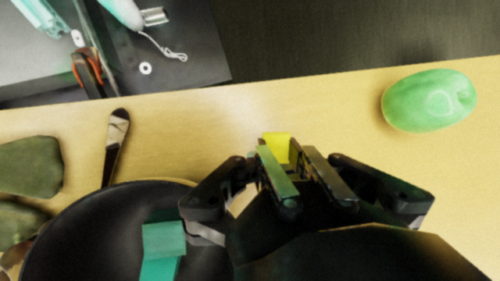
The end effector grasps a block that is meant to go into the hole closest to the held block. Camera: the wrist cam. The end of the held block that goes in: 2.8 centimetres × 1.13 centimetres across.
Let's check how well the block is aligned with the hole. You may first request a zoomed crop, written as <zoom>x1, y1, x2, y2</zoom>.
<zoom>220, 120, 330, 230</zoom>
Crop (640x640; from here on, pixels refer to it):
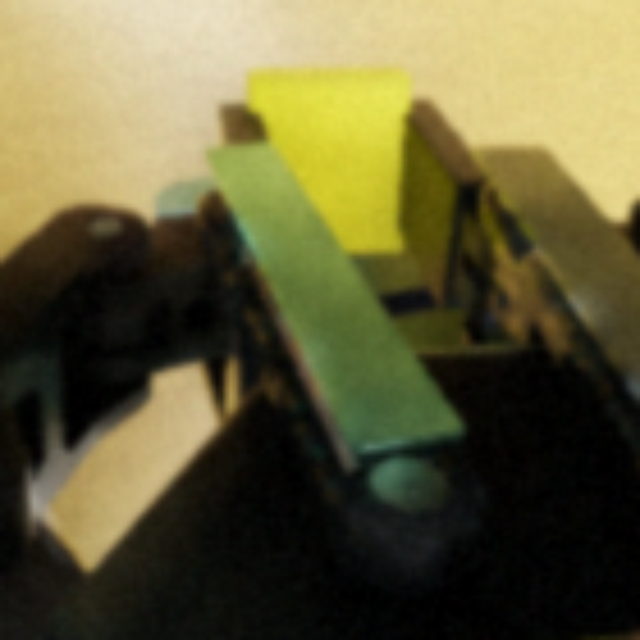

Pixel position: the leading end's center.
(322, 243)

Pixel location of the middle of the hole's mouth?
(419, 299)

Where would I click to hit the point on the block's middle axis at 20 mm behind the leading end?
(324, 139)

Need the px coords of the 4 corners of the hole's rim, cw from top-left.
(334, 304), (478, 278), (508, 294), (354, 323)

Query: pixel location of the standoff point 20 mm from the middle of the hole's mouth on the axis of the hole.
(405, 196)

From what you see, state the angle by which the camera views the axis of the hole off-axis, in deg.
72 deg

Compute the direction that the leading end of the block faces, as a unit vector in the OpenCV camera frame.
[0.01, 0.98, 0.20]

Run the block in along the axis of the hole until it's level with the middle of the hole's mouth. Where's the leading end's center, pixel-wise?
(331, 313)

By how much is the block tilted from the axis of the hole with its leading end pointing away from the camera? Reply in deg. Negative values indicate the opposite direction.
5

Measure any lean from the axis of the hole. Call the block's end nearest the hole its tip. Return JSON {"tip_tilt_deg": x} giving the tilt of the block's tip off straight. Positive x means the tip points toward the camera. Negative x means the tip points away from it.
{"tip_tilt_deg": -5}

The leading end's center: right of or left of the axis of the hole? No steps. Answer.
left

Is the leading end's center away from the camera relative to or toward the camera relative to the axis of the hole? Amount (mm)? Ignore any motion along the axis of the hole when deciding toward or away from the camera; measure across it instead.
Can't tell exactly from this view: somewhere between 10 mm toward and 1 mm away. I'd look again from closer, or from another side.

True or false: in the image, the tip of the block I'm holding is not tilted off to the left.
False

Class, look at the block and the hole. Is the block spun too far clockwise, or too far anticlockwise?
clockwise

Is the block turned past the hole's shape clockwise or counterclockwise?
clockwise

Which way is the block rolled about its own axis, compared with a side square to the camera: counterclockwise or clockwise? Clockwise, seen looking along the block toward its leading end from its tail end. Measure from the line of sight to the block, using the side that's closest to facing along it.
counterclockwise
